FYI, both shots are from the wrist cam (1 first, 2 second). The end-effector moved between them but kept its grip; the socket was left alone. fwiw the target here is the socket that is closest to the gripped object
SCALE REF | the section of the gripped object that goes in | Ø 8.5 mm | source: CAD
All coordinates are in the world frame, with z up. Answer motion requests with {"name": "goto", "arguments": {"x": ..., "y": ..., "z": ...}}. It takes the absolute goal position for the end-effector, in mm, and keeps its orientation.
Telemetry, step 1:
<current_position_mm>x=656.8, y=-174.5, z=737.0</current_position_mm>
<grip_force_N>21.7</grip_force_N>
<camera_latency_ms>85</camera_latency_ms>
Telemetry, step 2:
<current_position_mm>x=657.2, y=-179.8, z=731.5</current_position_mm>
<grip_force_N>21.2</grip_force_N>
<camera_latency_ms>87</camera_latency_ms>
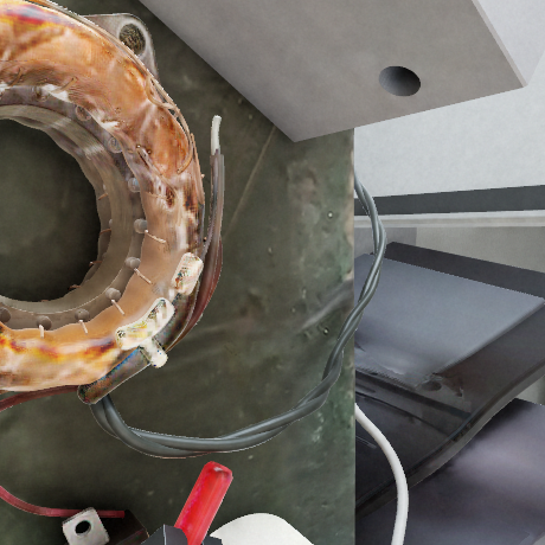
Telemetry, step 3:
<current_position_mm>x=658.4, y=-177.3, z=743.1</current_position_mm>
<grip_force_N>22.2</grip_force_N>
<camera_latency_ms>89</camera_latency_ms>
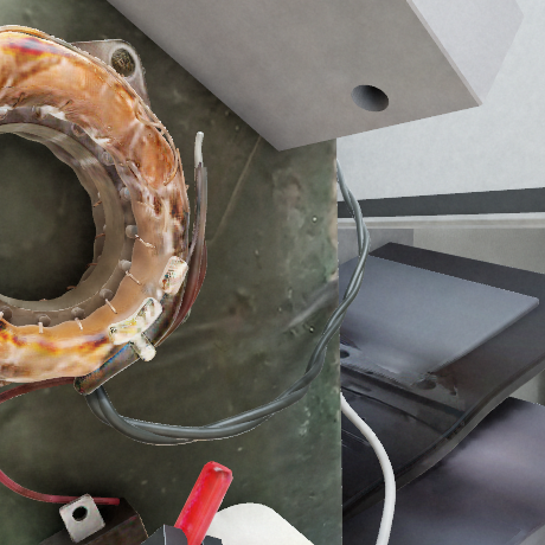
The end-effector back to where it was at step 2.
{"name": "goto", "arguments": {"x": 657.2, "y": -179.8, "z": 731.5}}
